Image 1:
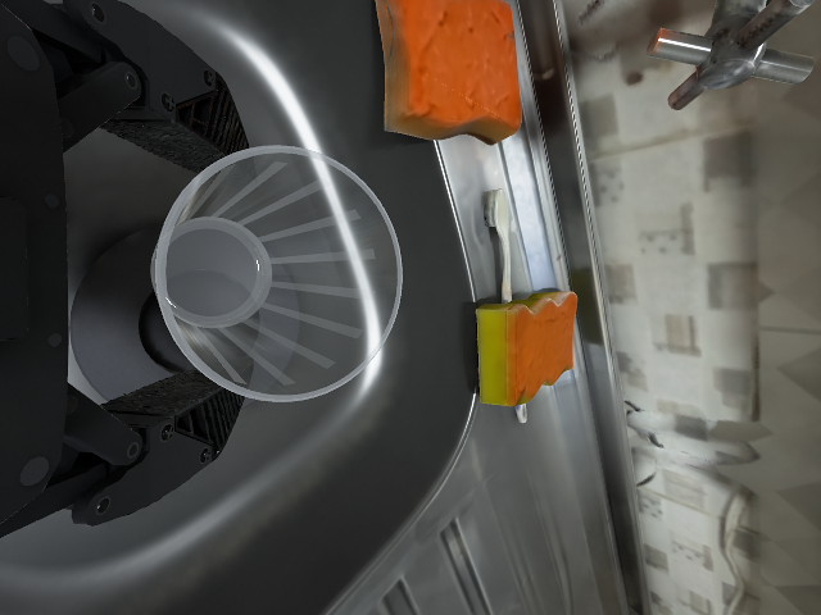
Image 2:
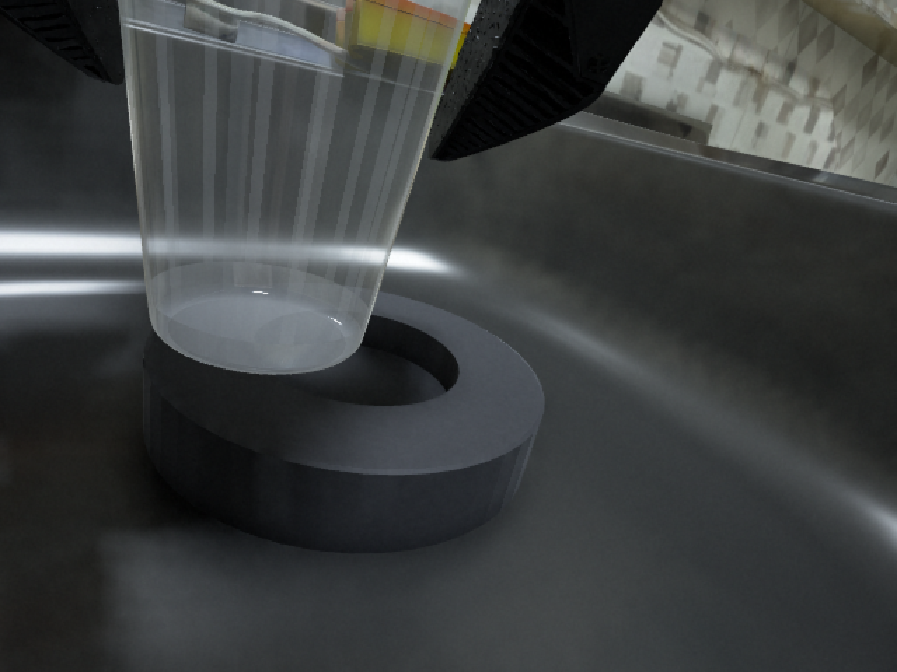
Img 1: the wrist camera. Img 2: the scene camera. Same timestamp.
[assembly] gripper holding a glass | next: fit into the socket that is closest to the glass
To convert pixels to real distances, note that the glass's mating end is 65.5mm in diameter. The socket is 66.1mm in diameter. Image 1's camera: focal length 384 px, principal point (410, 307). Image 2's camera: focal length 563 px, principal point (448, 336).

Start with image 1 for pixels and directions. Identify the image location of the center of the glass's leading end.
(211, 273)
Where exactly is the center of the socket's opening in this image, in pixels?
(204, 324)
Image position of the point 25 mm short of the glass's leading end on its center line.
(223, 273)
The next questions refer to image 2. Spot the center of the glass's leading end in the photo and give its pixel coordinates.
(261, 331)
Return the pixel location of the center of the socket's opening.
(359, 351)
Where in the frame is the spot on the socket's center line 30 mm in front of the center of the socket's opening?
(375, 263)
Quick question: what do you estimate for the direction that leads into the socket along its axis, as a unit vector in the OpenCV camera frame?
[-0.22, 0.90, 0.38]
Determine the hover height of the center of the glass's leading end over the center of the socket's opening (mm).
0.7
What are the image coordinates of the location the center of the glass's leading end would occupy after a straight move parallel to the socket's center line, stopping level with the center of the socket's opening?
(261, 333)
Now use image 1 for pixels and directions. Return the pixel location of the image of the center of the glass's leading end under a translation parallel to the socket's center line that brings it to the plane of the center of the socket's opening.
(211, 273)
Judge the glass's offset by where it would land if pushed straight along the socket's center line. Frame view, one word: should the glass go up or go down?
down
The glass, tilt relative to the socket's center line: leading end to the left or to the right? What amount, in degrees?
0 degrees
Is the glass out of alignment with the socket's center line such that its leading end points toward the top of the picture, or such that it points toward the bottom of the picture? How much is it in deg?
1 degree up
